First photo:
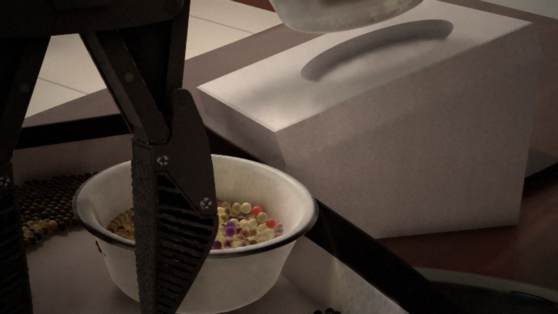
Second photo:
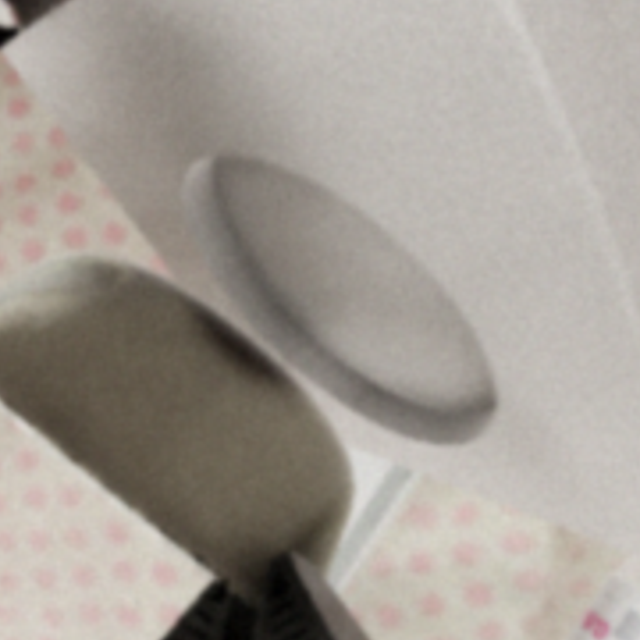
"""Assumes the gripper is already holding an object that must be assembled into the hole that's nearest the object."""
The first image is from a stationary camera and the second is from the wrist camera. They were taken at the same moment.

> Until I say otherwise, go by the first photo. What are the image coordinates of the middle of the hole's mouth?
(376, 49)

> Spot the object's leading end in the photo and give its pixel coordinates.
(362, 19)

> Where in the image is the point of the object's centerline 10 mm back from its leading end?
(357, 1)

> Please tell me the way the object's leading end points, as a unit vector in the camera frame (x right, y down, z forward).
[0.25, 0.93, 0.26]

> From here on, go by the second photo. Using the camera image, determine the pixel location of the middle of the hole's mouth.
(328, 312)

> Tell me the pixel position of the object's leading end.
(225, 353)

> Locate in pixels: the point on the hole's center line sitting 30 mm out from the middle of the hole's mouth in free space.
(239, 410)

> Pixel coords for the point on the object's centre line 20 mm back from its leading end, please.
(168, 423)

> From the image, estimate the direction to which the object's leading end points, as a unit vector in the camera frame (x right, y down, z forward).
[0.61, -0.75, 0.26]

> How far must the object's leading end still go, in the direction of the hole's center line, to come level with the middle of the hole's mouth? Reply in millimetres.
21.1 mm

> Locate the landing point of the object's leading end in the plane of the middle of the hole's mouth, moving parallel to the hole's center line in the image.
(286, 289)

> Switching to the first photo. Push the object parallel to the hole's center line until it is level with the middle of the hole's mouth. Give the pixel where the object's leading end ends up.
(374, 55)

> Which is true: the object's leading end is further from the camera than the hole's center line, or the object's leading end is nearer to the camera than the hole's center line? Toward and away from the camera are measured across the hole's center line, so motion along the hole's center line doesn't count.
nearer

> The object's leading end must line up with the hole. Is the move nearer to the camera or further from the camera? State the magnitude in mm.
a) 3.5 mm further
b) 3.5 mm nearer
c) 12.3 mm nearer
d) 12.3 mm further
d

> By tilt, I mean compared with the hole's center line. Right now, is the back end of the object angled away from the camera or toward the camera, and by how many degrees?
Away from the camera, 2 degrees

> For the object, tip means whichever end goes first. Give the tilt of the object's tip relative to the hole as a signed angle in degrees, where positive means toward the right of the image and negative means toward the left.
-4°

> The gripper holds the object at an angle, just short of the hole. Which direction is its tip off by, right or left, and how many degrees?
Left, 4 degrees
